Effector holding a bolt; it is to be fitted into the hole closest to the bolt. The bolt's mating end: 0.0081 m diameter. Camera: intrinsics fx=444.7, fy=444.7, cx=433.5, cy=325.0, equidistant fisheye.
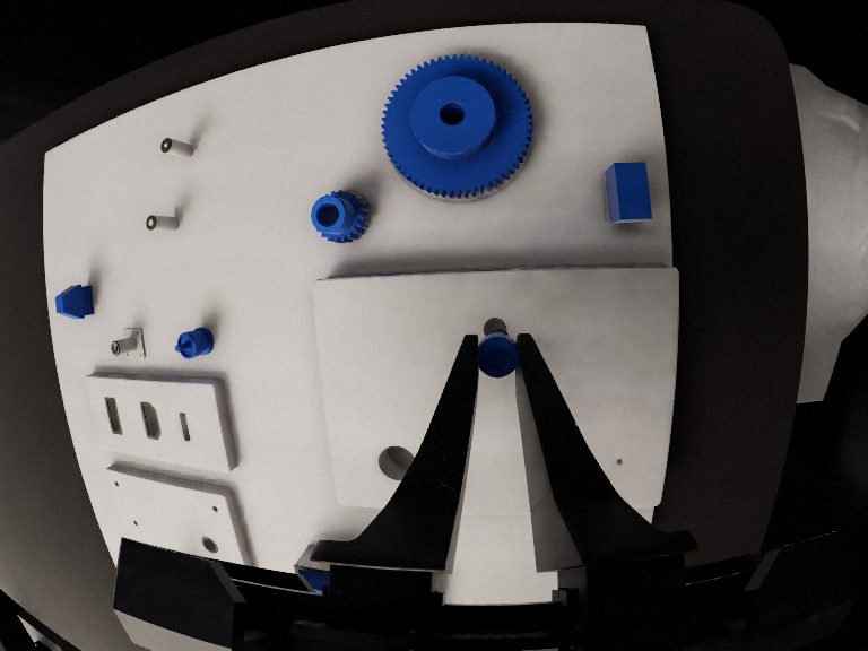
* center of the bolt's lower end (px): [499, 340]
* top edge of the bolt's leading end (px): [499, 328]
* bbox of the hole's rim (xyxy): [484, 317, 506, 340]
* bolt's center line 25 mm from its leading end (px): [497, 355]
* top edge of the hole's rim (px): [495, 317]
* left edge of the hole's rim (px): [483, 328]
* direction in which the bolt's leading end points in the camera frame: [0.16, -0.16, 0.97]

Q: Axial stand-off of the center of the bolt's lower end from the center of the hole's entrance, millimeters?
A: Unclear from nearly end-on: about 0 to 17 mm. A side view would settle it.
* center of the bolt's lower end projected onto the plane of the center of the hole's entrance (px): [499, 333]
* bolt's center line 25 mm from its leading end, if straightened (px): [497, 355]

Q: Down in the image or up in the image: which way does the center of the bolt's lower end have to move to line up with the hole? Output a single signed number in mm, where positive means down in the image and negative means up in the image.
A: -2

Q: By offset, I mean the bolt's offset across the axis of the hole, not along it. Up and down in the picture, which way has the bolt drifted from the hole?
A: Down
